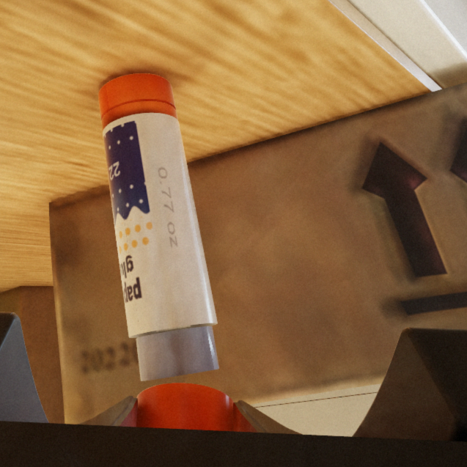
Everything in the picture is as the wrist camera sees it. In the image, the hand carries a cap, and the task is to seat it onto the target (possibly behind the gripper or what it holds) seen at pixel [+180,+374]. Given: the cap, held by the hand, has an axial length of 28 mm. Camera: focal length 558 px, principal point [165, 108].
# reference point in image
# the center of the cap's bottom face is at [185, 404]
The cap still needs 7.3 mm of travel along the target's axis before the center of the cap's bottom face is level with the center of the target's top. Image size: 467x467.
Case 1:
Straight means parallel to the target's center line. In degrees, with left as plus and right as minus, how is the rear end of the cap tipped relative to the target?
+11°

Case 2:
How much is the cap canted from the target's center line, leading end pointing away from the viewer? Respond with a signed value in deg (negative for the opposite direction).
25

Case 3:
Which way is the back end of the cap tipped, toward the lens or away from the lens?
Toward the lens
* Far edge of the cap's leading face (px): [183, 423]
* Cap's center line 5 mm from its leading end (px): [184, 424]
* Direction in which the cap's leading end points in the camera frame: [0.06, -0.65, 0.76]
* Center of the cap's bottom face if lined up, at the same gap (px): [184, 404]
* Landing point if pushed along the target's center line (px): [181, 374]
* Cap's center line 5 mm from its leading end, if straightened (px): [188, 425]
